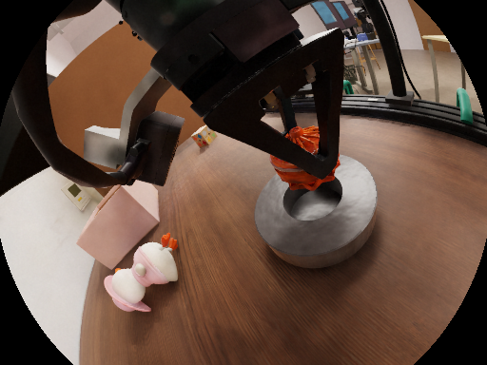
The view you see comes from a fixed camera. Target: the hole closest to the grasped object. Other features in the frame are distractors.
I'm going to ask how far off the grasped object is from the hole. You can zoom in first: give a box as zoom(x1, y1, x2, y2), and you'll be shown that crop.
zoom(240, 60, 410, 230)
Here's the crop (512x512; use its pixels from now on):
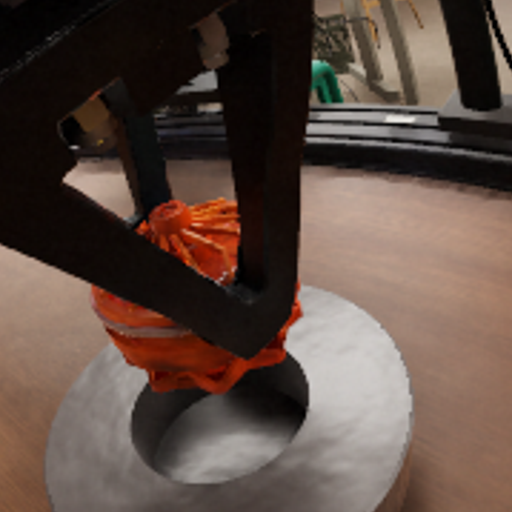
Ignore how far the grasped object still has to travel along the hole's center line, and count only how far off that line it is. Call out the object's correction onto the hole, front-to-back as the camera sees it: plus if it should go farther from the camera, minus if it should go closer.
-7 mm
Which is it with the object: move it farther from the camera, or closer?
Move it closer to the camera, 7 mm.
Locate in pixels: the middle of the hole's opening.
(217,403)
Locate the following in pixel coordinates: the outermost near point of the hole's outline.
(239,476)
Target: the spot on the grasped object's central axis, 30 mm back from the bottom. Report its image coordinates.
(176,232)
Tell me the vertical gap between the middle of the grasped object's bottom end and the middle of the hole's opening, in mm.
19 mm
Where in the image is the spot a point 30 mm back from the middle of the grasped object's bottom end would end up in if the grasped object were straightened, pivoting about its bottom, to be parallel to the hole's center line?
(174,234)
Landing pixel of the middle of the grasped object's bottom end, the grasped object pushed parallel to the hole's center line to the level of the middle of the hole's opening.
(229,378)
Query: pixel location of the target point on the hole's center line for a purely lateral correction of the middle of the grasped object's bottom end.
(198,353)
